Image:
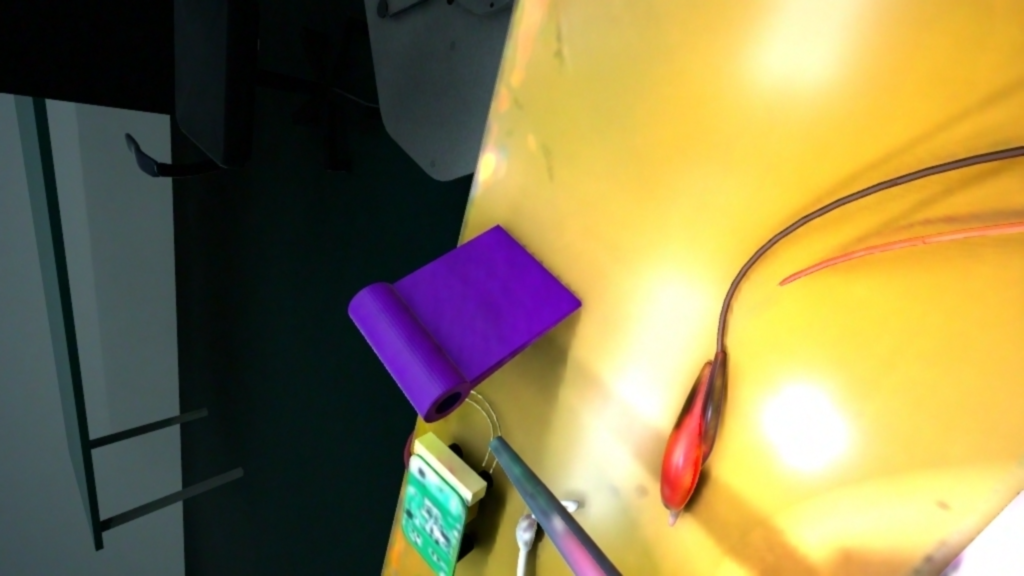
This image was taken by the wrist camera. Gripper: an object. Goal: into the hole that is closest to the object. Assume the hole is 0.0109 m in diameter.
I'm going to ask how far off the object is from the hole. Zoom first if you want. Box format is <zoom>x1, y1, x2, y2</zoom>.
<zoom>380, 310, 550, 480</zoom>
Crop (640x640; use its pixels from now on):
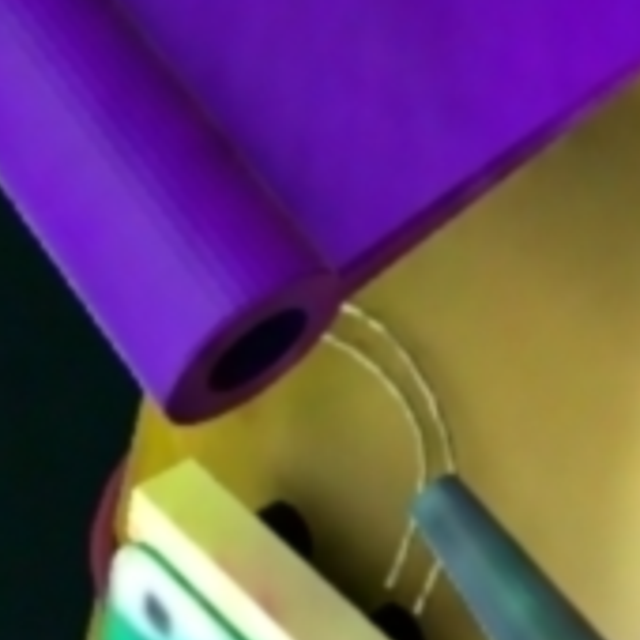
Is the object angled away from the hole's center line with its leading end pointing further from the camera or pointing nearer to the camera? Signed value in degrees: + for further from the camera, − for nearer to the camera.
6
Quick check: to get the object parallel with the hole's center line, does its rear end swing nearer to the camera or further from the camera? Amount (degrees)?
Further, 6°
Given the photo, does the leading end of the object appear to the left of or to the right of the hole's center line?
Right
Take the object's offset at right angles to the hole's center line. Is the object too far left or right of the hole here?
right
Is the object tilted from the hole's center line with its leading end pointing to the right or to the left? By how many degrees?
0°
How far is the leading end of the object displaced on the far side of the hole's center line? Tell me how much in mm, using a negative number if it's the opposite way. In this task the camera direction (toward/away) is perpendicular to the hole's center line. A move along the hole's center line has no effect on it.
-1
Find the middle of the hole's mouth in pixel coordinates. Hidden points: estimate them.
(258, 350)
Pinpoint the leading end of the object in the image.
(433, 494)
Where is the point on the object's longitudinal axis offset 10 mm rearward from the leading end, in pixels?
(504, 587)
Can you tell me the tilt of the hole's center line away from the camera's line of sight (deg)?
70°
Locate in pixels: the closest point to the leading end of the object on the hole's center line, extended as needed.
(394, 532)
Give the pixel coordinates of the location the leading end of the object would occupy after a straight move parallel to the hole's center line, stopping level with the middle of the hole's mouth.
(294, 314)
